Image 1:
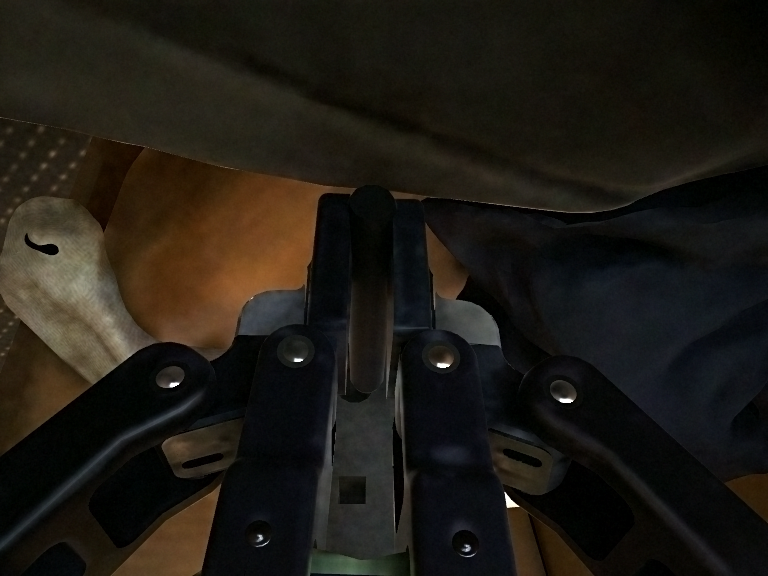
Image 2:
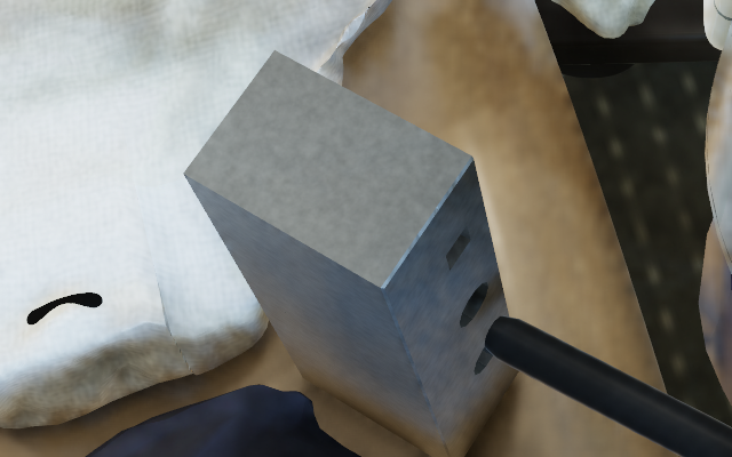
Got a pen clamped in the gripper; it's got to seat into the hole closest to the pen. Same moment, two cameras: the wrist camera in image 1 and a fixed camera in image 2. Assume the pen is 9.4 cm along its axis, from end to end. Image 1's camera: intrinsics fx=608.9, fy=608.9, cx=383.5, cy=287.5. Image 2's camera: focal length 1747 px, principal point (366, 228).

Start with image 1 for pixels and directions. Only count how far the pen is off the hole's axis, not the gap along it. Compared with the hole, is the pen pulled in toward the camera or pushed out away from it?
Pulled in
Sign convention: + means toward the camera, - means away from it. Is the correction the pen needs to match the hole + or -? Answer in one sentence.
The correction is -.
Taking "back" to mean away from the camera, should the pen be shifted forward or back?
back
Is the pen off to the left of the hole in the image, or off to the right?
It's off to the right.
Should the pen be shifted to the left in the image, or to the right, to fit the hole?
It should be shifted to the left.
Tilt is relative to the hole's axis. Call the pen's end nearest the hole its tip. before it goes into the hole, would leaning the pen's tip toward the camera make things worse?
no
